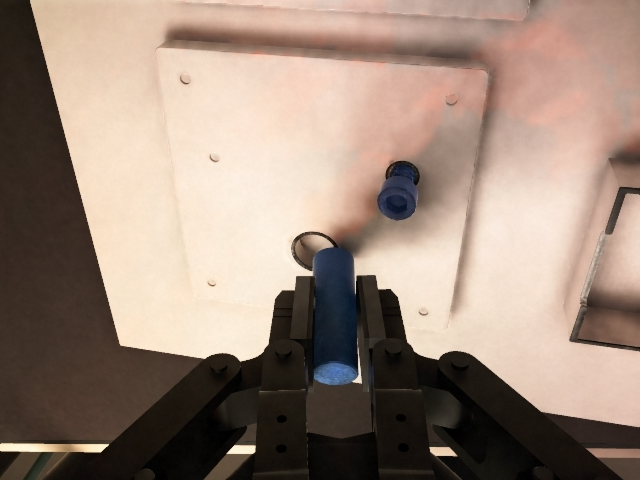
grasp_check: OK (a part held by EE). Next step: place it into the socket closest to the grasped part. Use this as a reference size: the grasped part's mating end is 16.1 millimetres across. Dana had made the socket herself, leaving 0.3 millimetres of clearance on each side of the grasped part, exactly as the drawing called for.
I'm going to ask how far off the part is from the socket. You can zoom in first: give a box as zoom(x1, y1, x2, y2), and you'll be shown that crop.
zoom(240, 170, 470, 400)
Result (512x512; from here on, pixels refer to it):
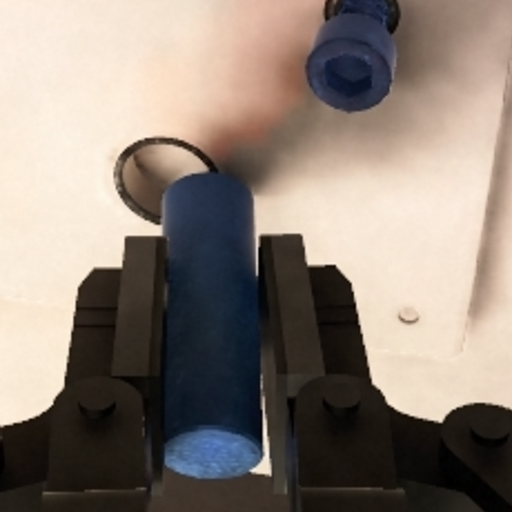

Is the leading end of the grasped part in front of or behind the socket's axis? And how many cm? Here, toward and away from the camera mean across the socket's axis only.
in front, 0.36 cm

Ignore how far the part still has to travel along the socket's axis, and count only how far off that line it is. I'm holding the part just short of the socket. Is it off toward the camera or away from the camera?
It's off toward the camera.

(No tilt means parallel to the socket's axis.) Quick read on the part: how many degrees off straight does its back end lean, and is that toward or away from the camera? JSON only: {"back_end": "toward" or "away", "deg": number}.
{"back_end": "away", "deg": 10}

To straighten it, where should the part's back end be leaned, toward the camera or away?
It should be leaned toward the camera.

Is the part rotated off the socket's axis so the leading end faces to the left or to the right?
left

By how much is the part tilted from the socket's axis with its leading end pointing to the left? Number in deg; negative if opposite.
14
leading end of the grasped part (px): [208, 200]
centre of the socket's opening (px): [167, 183]
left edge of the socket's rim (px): [122, 167]
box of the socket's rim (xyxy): [121, 144, 214, 220]
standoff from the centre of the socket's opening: 0.57 cm
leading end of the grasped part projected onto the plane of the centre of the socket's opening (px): [214, 181]
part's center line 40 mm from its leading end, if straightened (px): [158, 358]
